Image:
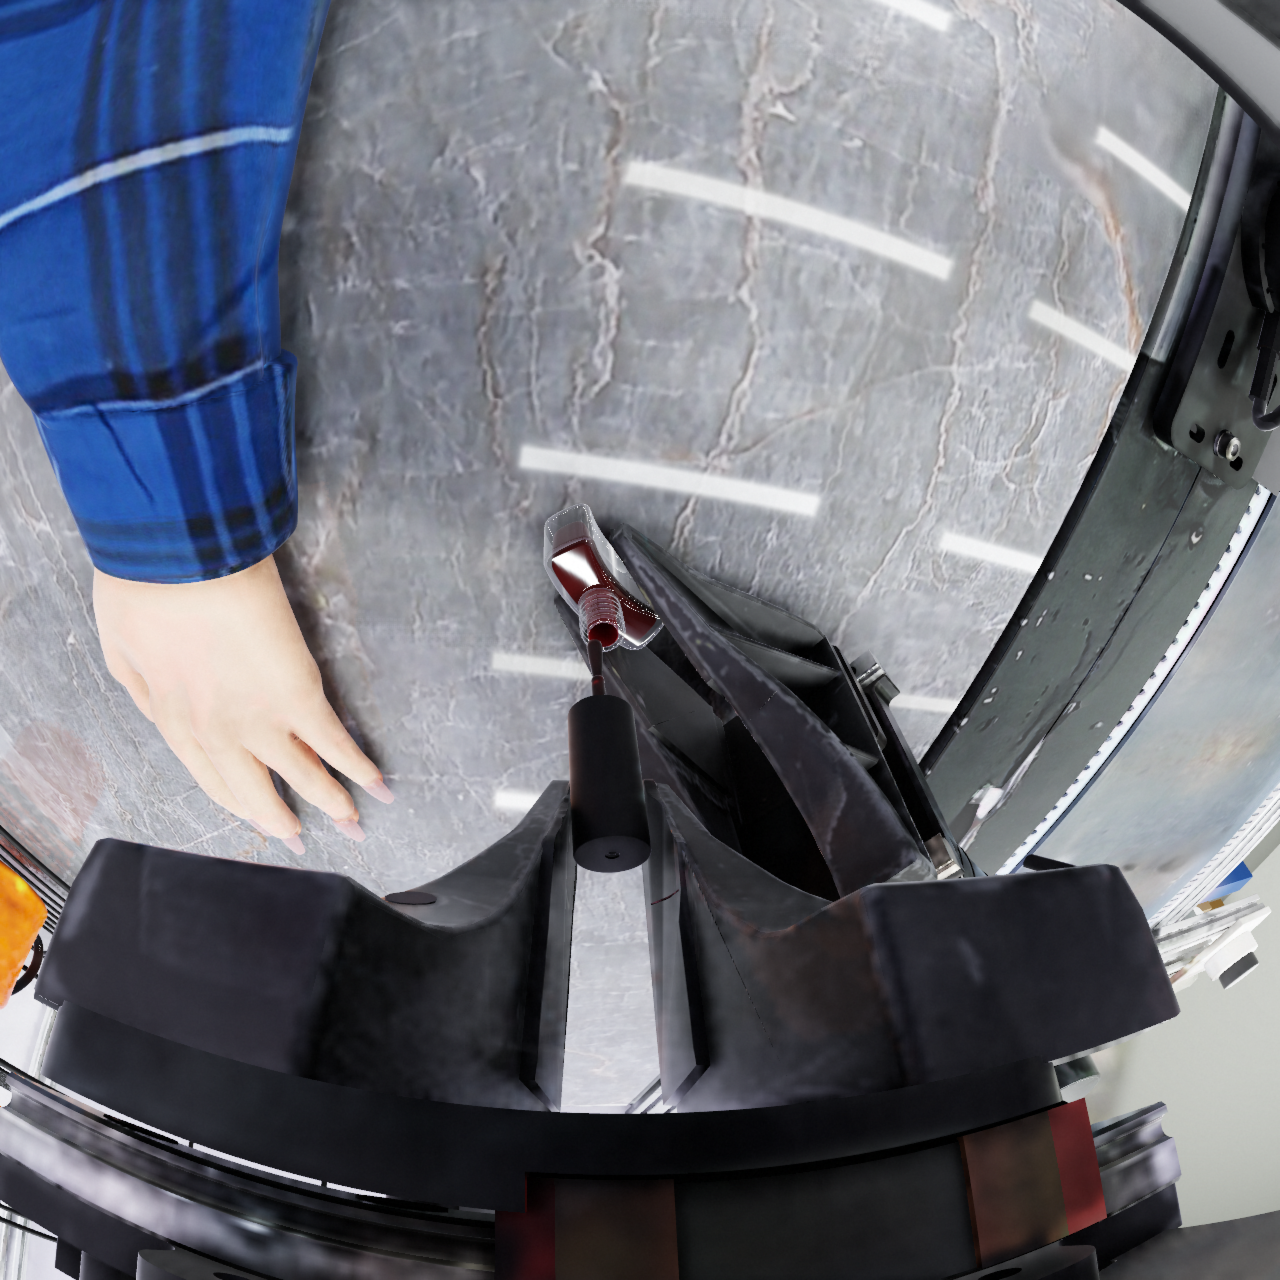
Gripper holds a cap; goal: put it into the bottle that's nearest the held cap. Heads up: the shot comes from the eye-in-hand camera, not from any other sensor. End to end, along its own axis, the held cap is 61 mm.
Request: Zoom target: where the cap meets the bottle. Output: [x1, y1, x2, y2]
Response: [520, 600, 640, 720]
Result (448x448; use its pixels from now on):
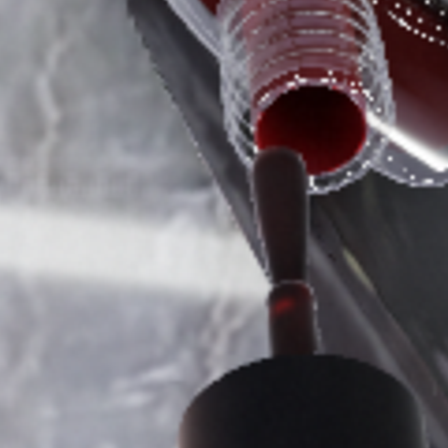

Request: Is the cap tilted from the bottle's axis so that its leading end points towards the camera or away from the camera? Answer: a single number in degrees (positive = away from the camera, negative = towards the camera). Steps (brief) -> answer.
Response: If it were straight, the cap would be seen about 36° from end-on
It's seen about 42° from end-on
Its tail end leans 42 - 36 = 6° away from the camera, so its leading end points towards the camera
Answer: -6

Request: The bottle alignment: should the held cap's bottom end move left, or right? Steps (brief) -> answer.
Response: Leading end at [277, 161], bottle at [311, 131]
Gap along the axis ≈ 3.2 mm
Pushed straight in, it lands at [275, 134]
Its miss has a component of 35.7 px left
Scale that way ≈ 14.48 px/mm
Offset = 35.7 / 14.48 = 2.5 mm
Answer: Right
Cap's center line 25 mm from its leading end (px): [298, 437]
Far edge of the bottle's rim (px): [314, 174]
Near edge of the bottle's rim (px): [308, 87]
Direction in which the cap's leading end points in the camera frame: [-0.10, -0.66, 0.74]
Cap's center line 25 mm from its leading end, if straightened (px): [293, 408]
